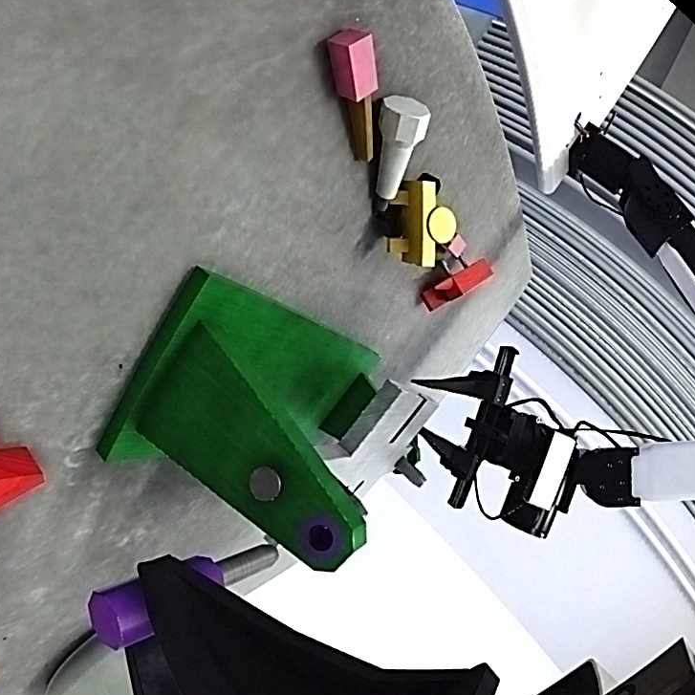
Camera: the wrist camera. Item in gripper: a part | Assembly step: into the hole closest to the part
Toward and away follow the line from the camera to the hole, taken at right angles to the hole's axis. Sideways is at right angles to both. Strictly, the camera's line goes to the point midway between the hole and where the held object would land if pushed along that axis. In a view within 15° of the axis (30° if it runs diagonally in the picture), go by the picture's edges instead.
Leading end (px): (272, 553)
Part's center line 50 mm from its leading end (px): (147, 604)
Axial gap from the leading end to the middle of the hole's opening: 31.4 mm
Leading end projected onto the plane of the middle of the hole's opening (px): (314, 533)
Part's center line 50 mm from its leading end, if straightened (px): (163, 601)

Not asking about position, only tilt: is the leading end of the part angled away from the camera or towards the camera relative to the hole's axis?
Towards

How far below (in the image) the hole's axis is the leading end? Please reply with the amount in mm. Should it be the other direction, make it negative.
-2.7

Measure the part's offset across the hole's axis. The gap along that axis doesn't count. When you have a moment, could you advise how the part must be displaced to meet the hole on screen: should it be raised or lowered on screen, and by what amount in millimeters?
Lowered, 2.7 mm

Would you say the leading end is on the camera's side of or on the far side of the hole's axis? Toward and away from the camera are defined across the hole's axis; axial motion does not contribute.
Far side

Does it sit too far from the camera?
Yes.
